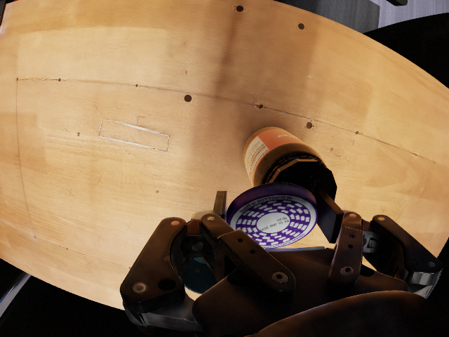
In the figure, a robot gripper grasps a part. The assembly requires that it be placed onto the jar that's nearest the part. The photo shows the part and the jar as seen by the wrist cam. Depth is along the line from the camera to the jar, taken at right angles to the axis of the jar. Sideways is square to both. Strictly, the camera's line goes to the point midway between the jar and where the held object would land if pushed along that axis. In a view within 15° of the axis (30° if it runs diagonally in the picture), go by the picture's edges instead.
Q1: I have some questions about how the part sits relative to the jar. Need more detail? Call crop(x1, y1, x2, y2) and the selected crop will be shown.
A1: crop(140, 67, 410, 337)
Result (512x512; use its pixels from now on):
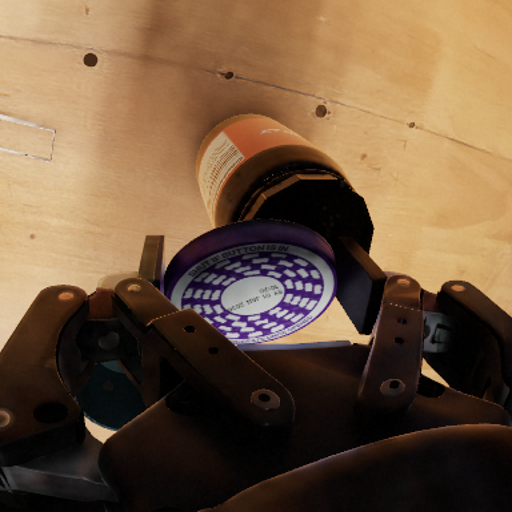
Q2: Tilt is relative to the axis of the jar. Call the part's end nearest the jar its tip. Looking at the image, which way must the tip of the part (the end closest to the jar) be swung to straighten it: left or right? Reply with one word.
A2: left
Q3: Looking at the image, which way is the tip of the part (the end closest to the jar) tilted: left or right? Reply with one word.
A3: right
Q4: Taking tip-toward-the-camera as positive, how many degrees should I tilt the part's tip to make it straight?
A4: -16 degrees
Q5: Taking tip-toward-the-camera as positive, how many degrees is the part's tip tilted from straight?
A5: 16 degrees
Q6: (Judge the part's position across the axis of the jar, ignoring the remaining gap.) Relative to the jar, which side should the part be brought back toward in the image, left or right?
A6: Right
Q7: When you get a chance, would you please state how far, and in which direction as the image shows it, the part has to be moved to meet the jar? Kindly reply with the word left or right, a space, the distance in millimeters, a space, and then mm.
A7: right 27.5 mm
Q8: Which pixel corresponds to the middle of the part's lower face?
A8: (250, 282)
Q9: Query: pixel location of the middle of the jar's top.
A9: (309, 246)
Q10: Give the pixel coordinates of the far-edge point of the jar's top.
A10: (334, 296)
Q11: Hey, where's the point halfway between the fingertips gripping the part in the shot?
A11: (247, 253)
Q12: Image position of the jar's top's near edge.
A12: (278, 188)
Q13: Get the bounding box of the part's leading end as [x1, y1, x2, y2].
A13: [163, 218, 334, 329]
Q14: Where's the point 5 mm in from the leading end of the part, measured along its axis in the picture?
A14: (252, 292)
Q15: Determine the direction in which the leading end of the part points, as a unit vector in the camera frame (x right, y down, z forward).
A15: [0.02, -0.63, 0.78]
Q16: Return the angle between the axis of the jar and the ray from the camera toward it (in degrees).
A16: 33°
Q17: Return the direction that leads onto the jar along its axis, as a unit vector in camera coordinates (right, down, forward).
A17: [-0.02, -0.32, 0.95]
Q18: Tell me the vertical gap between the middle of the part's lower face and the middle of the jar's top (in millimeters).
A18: 12.6 mm
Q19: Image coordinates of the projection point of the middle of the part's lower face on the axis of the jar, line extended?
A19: (320, 260)
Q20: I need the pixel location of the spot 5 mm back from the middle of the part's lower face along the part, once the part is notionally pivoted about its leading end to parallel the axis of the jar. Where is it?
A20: (253, 288)
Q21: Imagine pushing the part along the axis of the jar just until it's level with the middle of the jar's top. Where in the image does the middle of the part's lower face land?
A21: (244, 266)
